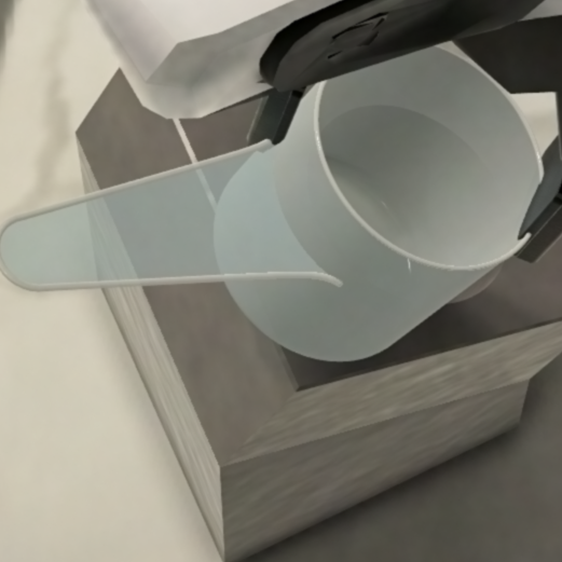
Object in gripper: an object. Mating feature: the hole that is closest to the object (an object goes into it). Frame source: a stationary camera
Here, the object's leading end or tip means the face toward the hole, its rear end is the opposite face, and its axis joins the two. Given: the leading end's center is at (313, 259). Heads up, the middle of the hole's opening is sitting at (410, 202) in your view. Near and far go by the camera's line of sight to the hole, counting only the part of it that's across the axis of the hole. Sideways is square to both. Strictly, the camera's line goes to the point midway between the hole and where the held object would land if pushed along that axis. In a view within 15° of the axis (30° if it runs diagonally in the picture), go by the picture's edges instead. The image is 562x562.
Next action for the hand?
Swing the object's rear end 3° left, pivoting on its leading end. Move the object 6.4 mm right and 35.3 mm away from the camera. Then guide it straight in.

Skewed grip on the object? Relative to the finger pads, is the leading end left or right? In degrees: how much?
13° left

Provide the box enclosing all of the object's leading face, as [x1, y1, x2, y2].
[210, 158, 412, 364]

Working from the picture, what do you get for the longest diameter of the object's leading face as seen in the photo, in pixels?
226

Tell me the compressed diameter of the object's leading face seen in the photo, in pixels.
178

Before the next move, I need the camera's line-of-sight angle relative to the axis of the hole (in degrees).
42

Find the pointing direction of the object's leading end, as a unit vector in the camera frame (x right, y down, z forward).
[-0.46, 0.44, 0.77]

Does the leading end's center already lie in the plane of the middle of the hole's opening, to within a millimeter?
No

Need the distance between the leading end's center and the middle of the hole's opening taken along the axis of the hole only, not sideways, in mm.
7.8

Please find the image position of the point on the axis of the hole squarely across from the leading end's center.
(427, 184)

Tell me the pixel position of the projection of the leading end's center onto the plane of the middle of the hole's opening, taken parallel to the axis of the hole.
(296, 277)
